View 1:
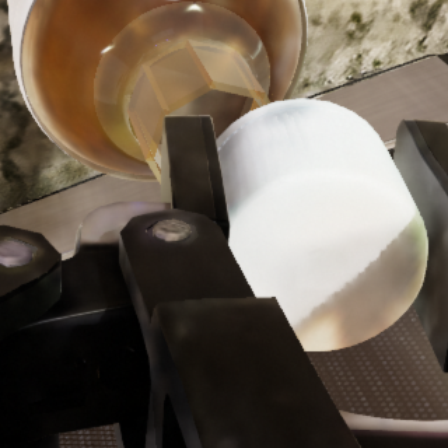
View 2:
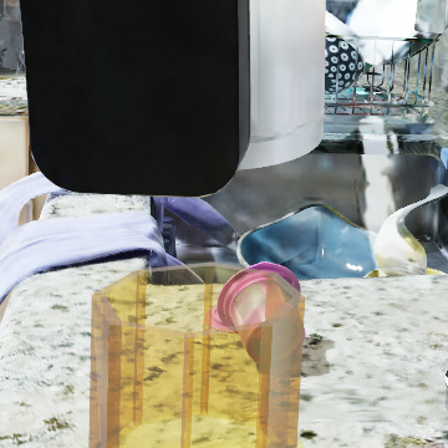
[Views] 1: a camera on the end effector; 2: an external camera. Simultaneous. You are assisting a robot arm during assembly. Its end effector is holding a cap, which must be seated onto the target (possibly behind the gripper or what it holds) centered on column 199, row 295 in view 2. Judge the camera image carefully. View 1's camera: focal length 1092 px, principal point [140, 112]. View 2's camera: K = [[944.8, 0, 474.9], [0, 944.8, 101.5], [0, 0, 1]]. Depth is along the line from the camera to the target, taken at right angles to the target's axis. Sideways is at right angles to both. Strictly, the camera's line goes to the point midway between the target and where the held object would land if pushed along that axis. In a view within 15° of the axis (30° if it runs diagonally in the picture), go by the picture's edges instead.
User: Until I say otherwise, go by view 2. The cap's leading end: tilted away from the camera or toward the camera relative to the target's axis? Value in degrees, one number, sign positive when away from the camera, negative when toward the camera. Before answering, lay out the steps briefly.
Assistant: If it were straight, the cap would be seen about 79° from end-on
It's seen about 70° from end-on
Its tail end leans 79 - 70 = 9° toward the camera, so its leading end points away from the camera
Answer: 9

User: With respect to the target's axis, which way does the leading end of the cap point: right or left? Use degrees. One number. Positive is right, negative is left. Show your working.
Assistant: Leading end at [202, 125]
10 mm back along its center line: [205, 50]
If it were straight, that would be at [205, 48]
The difference has a component of 0.3 px right
At about 8.28 px/mm, that's 0.3 / 8.28 = 0.0 mm
Its tail end leans asin(0.0 / 10) = 0° that way
Answer: 0

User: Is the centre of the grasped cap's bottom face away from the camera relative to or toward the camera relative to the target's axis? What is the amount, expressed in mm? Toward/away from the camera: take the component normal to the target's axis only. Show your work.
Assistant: View 2: leading end at [202, 125], target at [199, 295]
View 1: leading end at [296, 186], target at [217, 147]
Let g be the gap along the axis, d the offset away from view 2's camera, and s the offset to the right in view 2
s ≈ -0.4 mm
In view 2 it looks 21.4 mm out along the axis: 0.93 g + 0.36 d = 21.4
In view 1 it looks 8.0 mm across the axis (right is positive): 0.96 d - 0.27 s = 8.0
Solving: g = 19.8 mm, d = 8.2 mm
Answer: away, 8.2 mm

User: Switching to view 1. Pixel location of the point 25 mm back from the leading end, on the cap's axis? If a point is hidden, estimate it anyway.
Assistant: [320, 276]

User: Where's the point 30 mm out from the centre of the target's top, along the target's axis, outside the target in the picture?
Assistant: [263, 233]

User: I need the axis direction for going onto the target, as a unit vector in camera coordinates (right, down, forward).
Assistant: [-0.16, -0.39, 0.91]

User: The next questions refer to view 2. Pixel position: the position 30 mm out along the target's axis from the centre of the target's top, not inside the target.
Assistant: [209, 54]

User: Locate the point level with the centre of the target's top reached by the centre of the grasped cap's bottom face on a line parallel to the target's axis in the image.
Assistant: [197, 273]

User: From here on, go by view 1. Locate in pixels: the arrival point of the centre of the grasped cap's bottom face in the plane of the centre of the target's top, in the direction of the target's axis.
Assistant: [263, 134]
